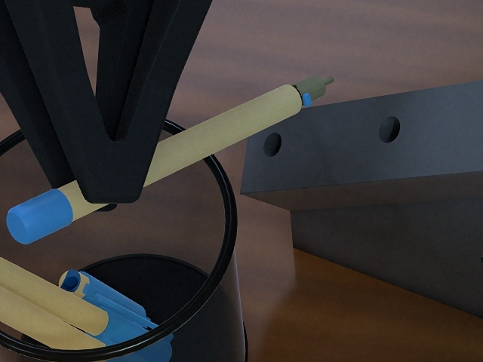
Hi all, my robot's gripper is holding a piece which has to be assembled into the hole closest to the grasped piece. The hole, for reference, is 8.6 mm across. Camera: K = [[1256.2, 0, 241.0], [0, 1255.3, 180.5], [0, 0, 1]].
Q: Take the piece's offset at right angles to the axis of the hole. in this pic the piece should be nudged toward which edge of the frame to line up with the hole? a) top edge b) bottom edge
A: b

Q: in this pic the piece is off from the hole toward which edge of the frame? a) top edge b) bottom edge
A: a

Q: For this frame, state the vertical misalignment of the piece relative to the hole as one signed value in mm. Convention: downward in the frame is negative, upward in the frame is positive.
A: +7 mm

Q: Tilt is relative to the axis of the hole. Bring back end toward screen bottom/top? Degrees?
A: Toward screen top, 33°

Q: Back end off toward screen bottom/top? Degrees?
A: Toward screen bottom, 33°
